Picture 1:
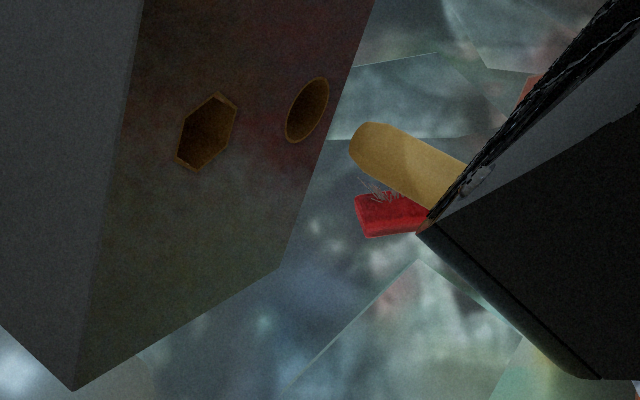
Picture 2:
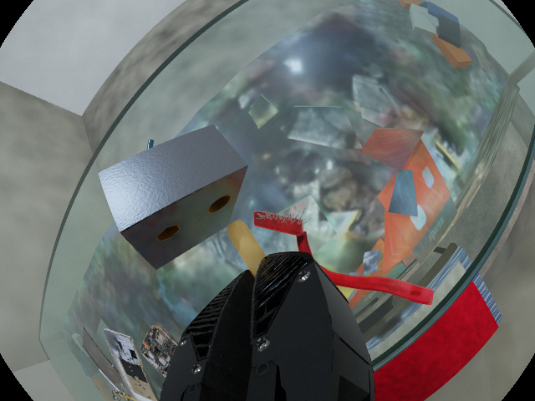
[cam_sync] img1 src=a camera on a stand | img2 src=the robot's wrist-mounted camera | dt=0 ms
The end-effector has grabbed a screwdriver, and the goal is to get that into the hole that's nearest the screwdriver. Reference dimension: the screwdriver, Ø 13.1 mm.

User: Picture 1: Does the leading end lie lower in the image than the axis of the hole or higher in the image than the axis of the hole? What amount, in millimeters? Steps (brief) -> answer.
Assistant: Leading end at (361, 139), hole at (307, 110)
Gap along the axis ≈ 16.7 mm
Pushed straight in, it lands at (307, 110)
Its miss has a component of 0.1 px toward the top of the picture
Scale that way ≈ 3.96 px/mm
Offset = 0.1 / 3.96 = 0.0 mm
Final answer: 0.0 mm
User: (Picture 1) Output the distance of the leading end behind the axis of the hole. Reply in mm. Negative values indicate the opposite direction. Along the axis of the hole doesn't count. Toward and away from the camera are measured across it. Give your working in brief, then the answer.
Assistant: Picture 1: leading end at (361, 139), hole at (307, 110)
Picture 2: leading end at (234, 224), hole at (219, 204)
Let g be the gap along the axis, d the offset away from picture 1's camera, and s the offset downward in picture 1
s ≈ 0.0 mm
In picture 1 it looks 14.9 mm out along the axis: 0.9 g + 0.44 d = 14.9
In picture 2 it looks -0.2 mm across the axis (right is positive): 0.75 d - 0.66 s = -0.2
Solving: g = 16.7 mm, d = -0.3 mm
Final answer: -0.3
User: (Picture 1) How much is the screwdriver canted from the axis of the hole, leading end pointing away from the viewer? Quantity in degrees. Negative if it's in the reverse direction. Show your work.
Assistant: Leading end at (361, 139)
20 mm back along its center line: (430, 177)
If it were straight, that would be at (432, 178)
The difference has a component of 2.3 px toward the viewer
At about 0.91 px/mm, that's 2.3 / 0.91 = 2.5 mm
Its tail end leans asin(2.5 / 20) = 7° that way, so its leading end points away from the viewer
Final answer: 7
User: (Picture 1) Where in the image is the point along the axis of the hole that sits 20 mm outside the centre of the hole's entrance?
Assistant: (373, 146)
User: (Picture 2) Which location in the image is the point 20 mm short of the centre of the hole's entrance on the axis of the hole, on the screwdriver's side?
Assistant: (237, 228)
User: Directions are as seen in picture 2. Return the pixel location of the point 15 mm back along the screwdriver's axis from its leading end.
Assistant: (246, 244)
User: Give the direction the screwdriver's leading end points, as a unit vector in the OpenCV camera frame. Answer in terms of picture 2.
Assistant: [-0.54, -0.78, 0.32]
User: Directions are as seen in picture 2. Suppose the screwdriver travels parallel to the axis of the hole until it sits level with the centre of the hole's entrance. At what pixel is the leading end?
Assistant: (219, 204)
